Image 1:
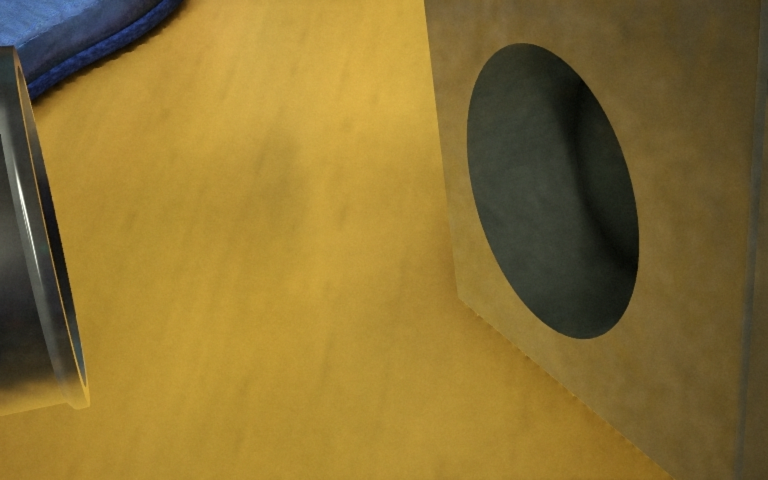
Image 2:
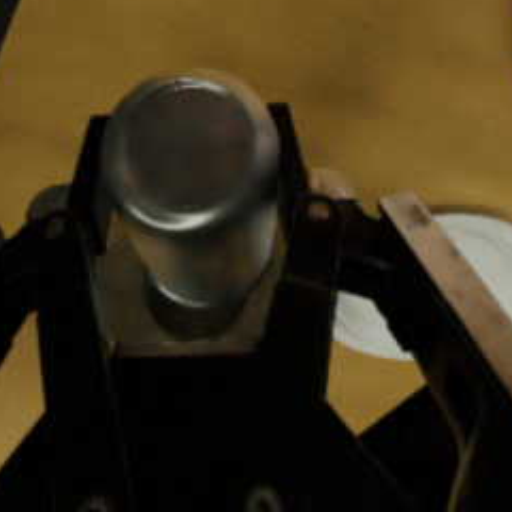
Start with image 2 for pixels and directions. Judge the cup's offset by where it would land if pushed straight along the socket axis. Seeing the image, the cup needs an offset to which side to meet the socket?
The left

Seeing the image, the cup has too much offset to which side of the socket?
The right

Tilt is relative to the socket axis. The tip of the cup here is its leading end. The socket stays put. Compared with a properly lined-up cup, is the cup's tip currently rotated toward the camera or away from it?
The tip is rotated 6° away from the camera.

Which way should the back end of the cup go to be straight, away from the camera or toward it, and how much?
Away from the camera, 6 degrees.

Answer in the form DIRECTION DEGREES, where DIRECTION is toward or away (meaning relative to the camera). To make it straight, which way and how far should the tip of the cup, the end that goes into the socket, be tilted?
toward 6

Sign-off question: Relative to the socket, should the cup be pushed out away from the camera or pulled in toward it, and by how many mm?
Out away from the camera, 13.2 mm

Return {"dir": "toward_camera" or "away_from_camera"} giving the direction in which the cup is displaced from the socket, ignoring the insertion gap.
{"dir": "toward_camera"}
